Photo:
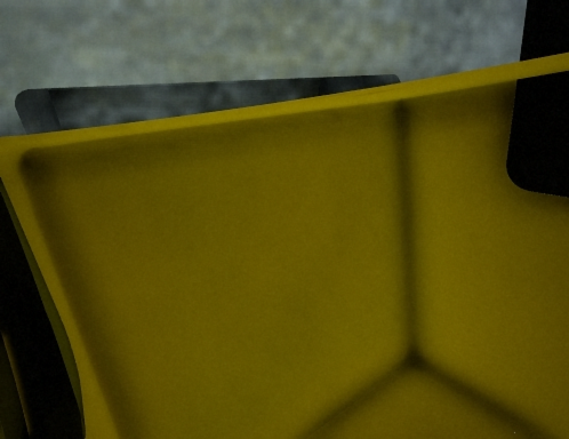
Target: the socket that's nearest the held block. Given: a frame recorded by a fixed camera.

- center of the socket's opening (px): (253, 233)
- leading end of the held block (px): (294, 297)
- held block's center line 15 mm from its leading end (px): (371, 347)
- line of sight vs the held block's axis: 41°
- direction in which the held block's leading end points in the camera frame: [-0.55, -0.16, 0.82]
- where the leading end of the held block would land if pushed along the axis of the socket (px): (254, 233)
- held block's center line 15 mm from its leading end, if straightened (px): (355, 394)
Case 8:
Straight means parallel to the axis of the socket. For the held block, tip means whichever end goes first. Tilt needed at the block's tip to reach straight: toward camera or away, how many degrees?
Toward, 20°
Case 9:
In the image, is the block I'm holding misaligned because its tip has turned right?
No
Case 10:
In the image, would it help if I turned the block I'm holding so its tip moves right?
Yes
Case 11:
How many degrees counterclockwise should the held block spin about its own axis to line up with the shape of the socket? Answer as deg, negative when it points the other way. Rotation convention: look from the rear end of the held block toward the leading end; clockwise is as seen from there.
-1
